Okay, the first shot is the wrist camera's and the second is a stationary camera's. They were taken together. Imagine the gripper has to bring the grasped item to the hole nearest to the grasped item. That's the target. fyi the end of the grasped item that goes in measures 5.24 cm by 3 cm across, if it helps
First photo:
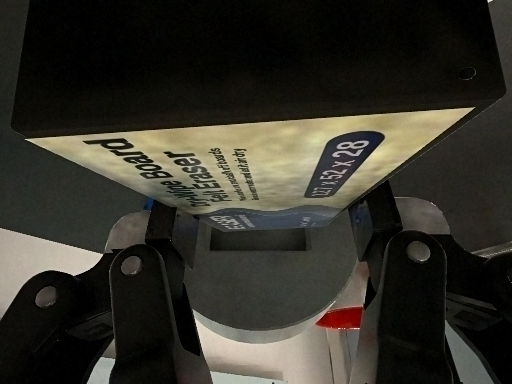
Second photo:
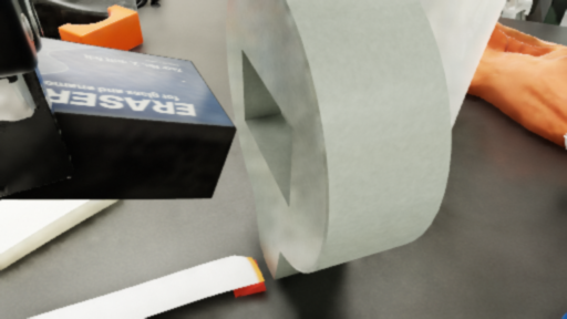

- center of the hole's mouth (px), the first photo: (258, 221)
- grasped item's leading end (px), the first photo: (272, 199)
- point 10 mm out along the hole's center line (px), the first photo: (258, 212)
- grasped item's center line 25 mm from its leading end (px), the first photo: (271, 189)
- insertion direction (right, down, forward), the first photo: [-0.01, 0.56, 0.83]
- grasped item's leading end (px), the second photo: (201, 125)
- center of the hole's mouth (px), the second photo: (264, 123)
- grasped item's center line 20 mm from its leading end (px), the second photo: (148, 120)
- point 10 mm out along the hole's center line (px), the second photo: (238, 128)
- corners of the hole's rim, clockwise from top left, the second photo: (241, 47), (292, 128), (289, 208), (244, 120)
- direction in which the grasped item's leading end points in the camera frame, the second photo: [0.83, 0.04, 0.55]
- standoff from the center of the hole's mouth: 23 mm
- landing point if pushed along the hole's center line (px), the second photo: (258, 114)
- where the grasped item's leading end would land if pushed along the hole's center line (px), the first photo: (270, 221)
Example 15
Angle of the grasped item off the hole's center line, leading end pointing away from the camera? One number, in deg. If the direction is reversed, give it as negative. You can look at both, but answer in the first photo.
22.2
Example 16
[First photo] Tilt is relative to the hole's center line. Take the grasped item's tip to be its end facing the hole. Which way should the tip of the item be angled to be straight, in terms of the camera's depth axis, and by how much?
Toward the camera, 22.2°
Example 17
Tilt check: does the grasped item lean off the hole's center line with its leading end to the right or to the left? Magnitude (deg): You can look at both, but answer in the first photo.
right, 3.3°
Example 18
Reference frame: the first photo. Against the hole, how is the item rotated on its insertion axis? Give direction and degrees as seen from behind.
Anticlockwise 1.6°
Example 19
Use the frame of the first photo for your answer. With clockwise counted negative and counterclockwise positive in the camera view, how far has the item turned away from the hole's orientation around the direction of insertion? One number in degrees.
+1.6°
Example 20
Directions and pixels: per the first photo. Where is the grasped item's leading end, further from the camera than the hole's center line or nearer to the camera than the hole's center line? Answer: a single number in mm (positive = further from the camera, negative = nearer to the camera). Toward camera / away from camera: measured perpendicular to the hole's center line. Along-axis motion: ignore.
1
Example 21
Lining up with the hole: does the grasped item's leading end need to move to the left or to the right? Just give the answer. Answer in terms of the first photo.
left
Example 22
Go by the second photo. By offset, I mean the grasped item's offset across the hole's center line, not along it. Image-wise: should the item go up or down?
Down
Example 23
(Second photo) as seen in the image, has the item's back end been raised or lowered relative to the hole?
it's been raised.
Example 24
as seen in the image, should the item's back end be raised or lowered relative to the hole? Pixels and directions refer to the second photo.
it should be lowered.
